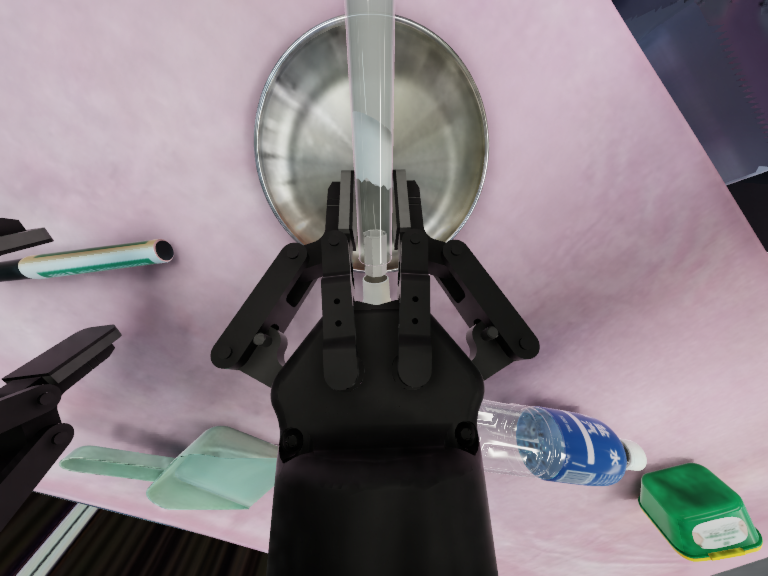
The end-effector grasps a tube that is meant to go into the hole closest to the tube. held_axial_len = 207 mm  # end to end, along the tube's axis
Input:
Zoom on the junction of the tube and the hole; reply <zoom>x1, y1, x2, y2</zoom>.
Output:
<zoom>320, 210, 450, 340</zoom>
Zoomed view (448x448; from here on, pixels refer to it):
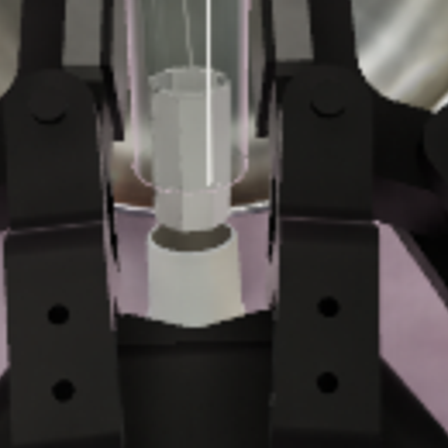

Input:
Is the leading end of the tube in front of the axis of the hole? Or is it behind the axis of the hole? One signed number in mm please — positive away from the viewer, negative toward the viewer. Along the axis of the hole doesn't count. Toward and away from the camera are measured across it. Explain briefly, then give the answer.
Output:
Leading end at (191, 212), hole at (191, 234)
Gap along the axis ≈ 7.7 mm
Pushed straight in, it lands at (193, 249)
Its miss has a component of 15.0 px toward the viewer
Scale that way ≈ 2.22 px/mm
Offset = 15.0 / 2.22 = 6.8 mm
So: -6.8
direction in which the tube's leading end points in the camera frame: [0.00, 0.84, 0.54]
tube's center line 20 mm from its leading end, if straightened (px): (186, 110)
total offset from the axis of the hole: 6.8 mm
